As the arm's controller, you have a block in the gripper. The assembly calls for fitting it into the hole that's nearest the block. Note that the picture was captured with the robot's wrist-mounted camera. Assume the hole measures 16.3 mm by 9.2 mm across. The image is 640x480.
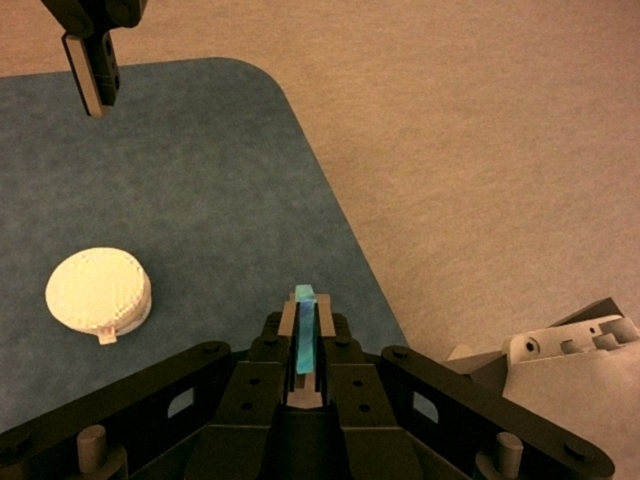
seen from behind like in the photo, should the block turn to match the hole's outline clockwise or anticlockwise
clockwise
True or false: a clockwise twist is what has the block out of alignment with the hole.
False
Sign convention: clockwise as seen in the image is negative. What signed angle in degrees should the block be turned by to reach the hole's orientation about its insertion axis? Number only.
-10
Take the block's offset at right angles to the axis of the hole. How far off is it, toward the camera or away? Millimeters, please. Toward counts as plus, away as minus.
+4.8 mm
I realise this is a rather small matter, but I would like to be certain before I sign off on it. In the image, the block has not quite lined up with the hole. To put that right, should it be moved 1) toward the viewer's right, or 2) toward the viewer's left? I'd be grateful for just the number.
2
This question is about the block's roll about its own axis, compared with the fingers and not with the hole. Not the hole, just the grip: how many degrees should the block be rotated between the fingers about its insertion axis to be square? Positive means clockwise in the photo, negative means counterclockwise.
11°
